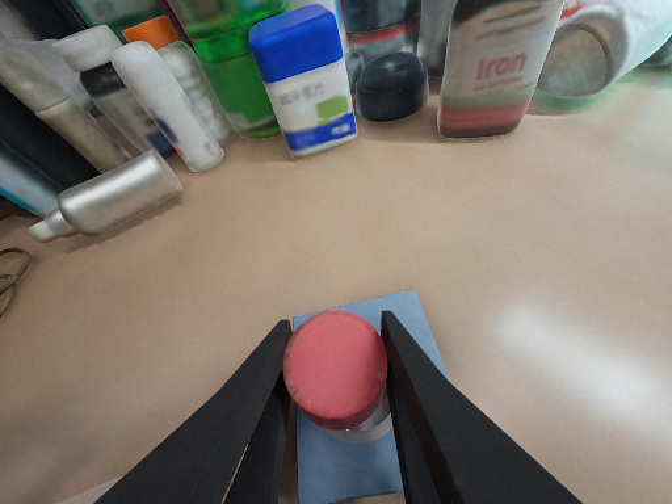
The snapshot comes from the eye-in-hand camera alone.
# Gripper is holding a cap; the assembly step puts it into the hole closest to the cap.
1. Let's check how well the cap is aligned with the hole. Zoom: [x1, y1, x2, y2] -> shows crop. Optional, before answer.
[260, 290, 440, 470]
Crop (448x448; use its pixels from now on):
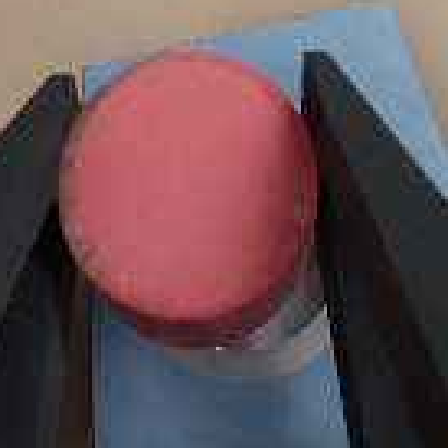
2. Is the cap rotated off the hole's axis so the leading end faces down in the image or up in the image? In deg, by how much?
4 degrees down
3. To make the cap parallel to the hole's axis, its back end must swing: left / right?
left
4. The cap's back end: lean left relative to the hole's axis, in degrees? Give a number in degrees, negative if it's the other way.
-9
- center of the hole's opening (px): (236, 221)
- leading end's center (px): (195, 208)
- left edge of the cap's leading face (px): (81, 208)
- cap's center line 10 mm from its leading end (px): (189, 185)
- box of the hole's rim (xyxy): [134, 115, 346, 351]
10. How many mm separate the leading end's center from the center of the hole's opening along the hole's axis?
Can't tell exactly from nearly end-on: roughly 7 to 20 mm. A side view would settle it.
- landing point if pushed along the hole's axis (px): (217, 229)
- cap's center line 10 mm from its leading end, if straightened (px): (177, 191)
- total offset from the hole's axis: 3.4 mm
